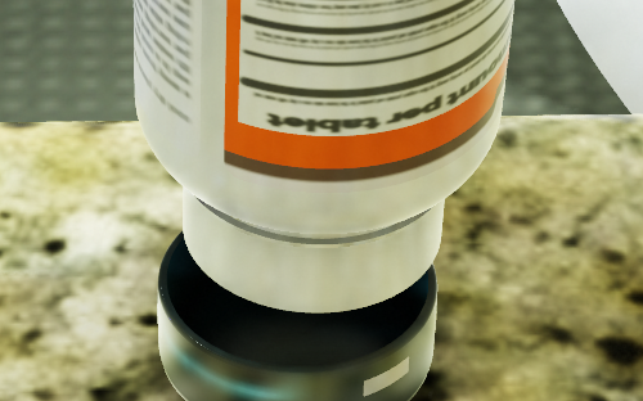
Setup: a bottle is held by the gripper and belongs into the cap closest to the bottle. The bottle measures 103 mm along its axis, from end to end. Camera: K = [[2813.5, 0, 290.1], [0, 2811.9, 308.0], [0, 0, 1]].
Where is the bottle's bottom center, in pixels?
[312, 225]
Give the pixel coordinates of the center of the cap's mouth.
[297, 278]
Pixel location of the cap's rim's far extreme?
[299, 194]
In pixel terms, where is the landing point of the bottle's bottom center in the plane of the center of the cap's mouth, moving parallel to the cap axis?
[311, 253]
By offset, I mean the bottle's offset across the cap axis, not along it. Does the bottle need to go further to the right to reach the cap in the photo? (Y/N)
N
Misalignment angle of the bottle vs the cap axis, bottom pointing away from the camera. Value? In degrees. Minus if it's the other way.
1
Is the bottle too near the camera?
No
